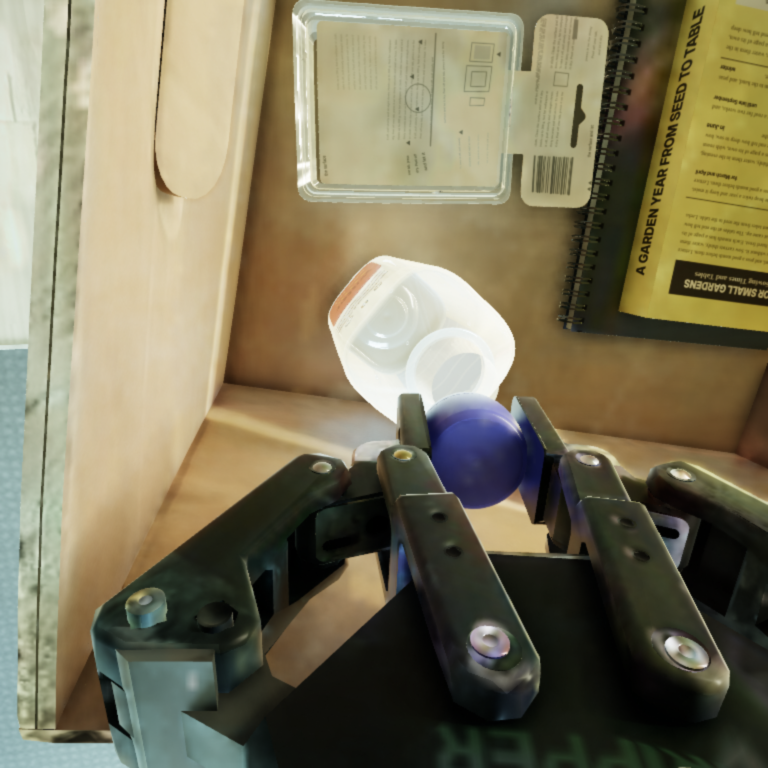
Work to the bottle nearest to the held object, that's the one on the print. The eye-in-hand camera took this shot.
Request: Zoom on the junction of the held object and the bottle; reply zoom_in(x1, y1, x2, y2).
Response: zoom_in(360, 300, 590, 530)
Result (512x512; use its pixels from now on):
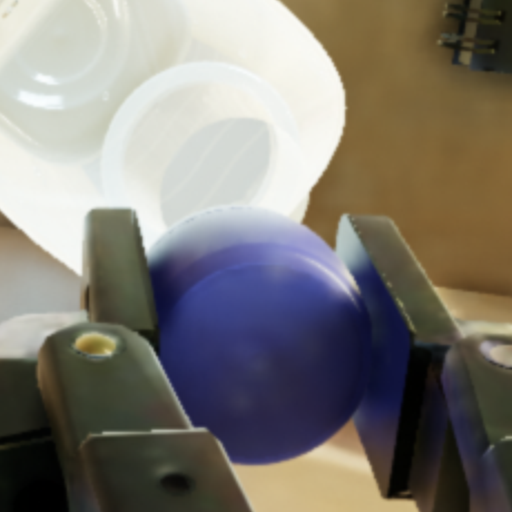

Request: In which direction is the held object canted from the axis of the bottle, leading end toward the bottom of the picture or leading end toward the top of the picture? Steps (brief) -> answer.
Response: Leading end at (232, 305)
20 mm back along its center line: (256, 356)
If it were straight, that would be at (280, 362)
The difference has a component of 6.7 px toward the top of the picture
At about 7.61 px/mm, that's 6.7 / 7.61 = 0.9 mm
Its tail end leans asin(0.9 / 20) = 3° that way, so its leading end points toward the bottom of the picture
Answer: down

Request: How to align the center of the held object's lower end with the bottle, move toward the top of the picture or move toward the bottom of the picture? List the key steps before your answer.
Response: Leading end at (232, 305), bottle at (236, 193)
Gap along the axis ≈ 14.8 mm
Pushed straight on, it lands at (204, 270)
Its miss has a component of 75.7 px toward the bottom of the picture
Scale that way ≈ 6.44 px/mm
Offset = 75.7 / 6.44 = 11.8 mm
Answer: up

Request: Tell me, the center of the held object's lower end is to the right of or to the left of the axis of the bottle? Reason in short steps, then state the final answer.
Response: Leading end at (232, 305), bottle at (236, 193)
Gap along the axis ≈ 14.8 mm
Pushed straight on, it lands at (204, 270)
Its miss has a component of 29.2 px to the left
Scale that way ≈ 6.53 px/mm
Offset = 29.2 / 6.53 = 4.5 mm
Answer: left

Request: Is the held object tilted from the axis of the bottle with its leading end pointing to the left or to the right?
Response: right

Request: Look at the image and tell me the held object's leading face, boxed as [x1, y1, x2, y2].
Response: [126, 202, 338, 404]

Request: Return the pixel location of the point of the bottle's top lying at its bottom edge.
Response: (233, 268)

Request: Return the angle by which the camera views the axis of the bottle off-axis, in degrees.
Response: 23°

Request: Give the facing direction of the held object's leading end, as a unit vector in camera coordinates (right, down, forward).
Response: [0.00, -0.22, 0.98]

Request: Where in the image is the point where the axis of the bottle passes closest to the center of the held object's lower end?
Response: (267, 222)
